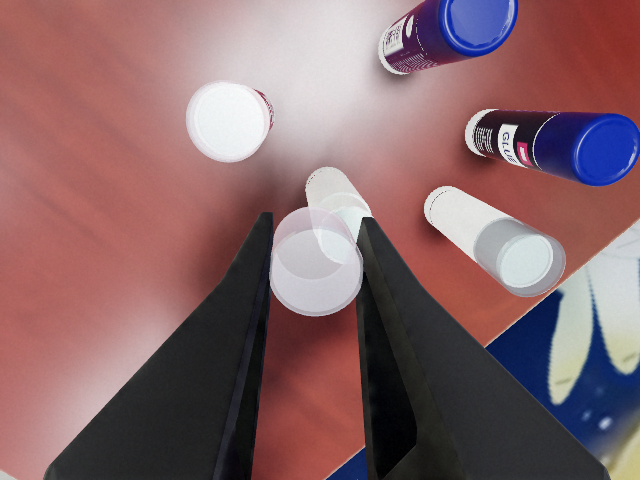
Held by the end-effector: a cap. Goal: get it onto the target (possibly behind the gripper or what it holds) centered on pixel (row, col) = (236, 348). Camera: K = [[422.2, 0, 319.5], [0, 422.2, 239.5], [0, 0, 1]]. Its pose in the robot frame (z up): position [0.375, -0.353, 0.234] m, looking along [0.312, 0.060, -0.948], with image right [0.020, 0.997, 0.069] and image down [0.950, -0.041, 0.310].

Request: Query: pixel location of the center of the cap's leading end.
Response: [312, 245]
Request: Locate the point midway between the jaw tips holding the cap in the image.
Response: [316, 228]
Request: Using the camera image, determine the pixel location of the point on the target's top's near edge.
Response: [340, 207]
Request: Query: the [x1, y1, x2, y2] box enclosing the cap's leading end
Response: [273, 206, 352, 282]
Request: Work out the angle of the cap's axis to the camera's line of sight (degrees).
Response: 17
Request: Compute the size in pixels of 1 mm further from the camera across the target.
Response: 2.6
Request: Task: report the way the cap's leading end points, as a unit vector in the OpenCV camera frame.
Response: [-0.06, -0.28, 0.96]
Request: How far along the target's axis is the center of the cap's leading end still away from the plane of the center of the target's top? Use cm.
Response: 1.96 cm
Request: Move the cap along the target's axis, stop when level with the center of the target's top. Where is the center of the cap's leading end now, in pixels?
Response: [309, 227]
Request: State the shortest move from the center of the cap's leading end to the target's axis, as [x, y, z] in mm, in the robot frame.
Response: [3.7, 13.9, 0.0]
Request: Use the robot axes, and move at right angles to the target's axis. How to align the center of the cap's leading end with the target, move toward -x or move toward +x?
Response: +x
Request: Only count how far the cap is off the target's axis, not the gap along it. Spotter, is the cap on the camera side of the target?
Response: Yes
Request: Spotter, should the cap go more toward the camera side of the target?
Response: No
